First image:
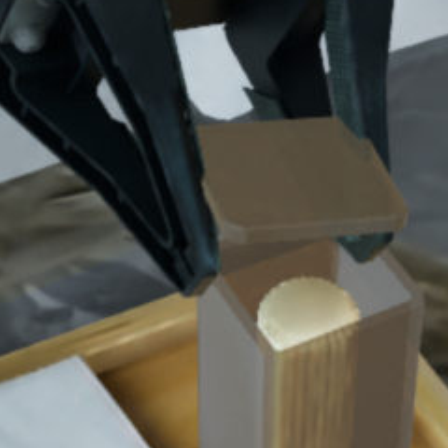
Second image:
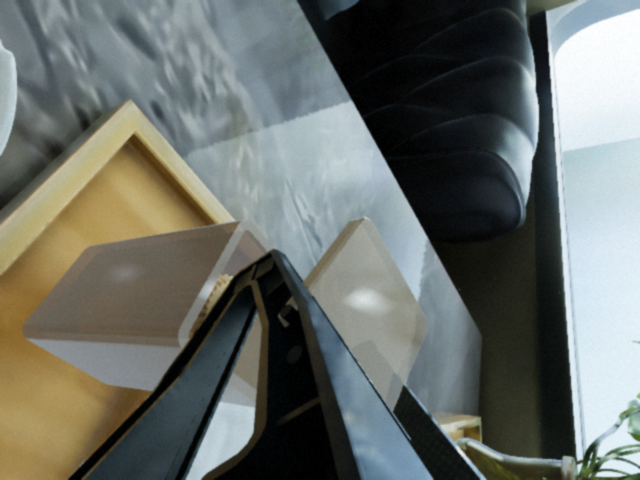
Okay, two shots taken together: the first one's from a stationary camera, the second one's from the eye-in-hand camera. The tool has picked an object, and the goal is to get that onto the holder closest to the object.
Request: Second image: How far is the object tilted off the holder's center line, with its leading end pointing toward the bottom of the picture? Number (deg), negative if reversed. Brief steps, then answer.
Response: Leading end at (358, 325)
10 mm back along its center line: (394, 325)
If it were straight, that would be at (398, 325)
The difference has a component of 0.4 px toward the top of the picture
At about 4.55 px/mm, that's 0.4 / 4.55 = 0.1 mm
Its rear end leans asin(0.1 / 10) = 1° that way, so its leading end points toward the bottom of the picture
Answer: 1
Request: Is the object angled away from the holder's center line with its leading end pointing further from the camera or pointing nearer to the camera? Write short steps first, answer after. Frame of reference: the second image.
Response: If it were straight, the object would be seen about 62° from end-on
It's seen about 52° from end-on
Its rear end leans 62 - 52 = 10° nearer to the camera, so its leading end points further from the camera
Answer: further
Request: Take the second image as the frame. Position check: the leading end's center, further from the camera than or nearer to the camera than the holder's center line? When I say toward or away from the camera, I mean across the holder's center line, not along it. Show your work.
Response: The second image: leading end at (358, 325), holder at (258, 314)
The first image: leading end at (293, 184), holder at (308, 276)
Let g be the gap along the axis, d the offset away from the second image's camera, and s the offset downward in the second image
s ≈ 2.6 mm
In the second image it looks 23.9 mm out along the axis: 0.75 g + 0.67 d - 0.01 s = 23.9
In the first image it looks 19.1 mm out along the axis: 0.71 g - 0.63 d + 0.33 s = 19.1
Solving: g = 28.8 mm, d = 3.5 mm
Answer: further
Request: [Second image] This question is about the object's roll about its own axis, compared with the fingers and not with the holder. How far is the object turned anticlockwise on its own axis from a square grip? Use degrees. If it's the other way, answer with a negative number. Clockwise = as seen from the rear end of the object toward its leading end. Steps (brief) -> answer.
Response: Across its leading end, its midline runs from (320, 393) to (389, 272)
Square in the fingers, that would run from (330, 404) to (382, 261)
So it's rolled about 12° clockwise
Answer: -12
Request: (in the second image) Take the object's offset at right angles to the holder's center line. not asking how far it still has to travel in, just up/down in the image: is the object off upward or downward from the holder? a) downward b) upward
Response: a
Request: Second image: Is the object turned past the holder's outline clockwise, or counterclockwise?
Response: clockwise
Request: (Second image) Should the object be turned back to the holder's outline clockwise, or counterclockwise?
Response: counterclockwise
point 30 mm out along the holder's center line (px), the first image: (312, 175)
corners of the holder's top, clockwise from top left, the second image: (244, 211), (314, 296), (271, 416), (171, 342)
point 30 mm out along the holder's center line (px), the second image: (355, 313)
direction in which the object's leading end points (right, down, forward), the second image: [-0.73, 0.13, 0.67]
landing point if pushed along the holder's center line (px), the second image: (266, 324)
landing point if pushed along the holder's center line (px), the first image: (290, 281)
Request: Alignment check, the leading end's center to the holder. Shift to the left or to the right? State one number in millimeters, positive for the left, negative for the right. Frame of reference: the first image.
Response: -4.0
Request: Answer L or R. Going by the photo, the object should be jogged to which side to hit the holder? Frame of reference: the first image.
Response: R
